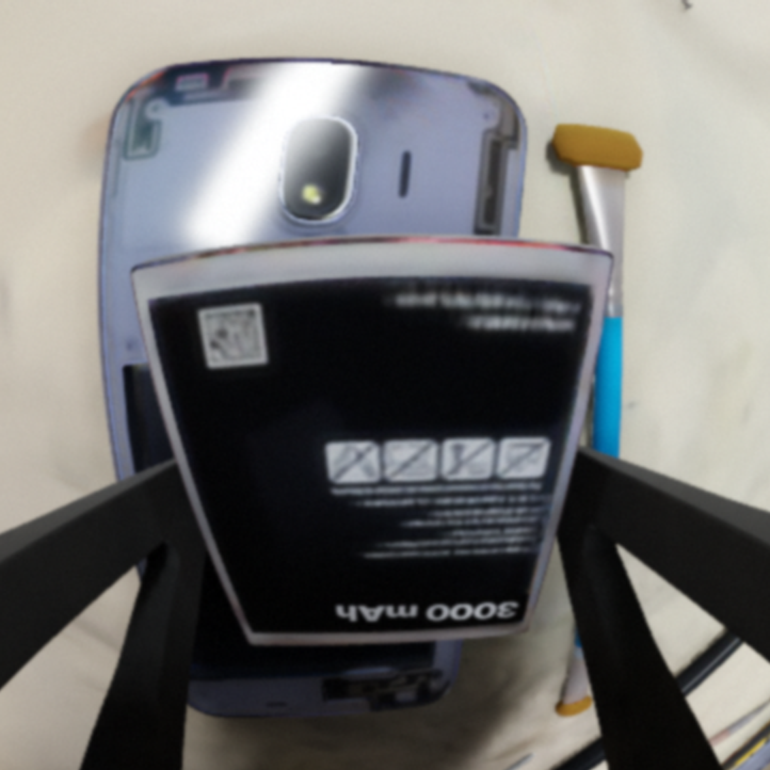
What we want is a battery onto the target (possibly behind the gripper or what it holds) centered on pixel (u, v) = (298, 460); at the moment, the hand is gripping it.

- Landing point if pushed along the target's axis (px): (368, 452)
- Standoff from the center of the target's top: 14.8 mm
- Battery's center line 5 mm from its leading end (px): (377, 503)
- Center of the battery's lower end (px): (377, 484)

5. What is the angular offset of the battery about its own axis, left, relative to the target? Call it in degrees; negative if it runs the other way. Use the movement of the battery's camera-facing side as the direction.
5.5

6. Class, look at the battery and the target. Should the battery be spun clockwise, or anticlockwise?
clockwise

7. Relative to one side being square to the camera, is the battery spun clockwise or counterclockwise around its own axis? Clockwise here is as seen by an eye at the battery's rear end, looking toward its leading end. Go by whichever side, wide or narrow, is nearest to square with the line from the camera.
Counterclockwise

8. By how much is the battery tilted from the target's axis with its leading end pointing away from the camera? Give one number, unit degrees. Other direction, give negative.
-12.2

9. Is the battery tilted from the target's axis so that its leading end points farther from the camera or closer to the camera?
Closer
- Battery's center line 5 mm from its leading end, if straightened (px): (381, 497)
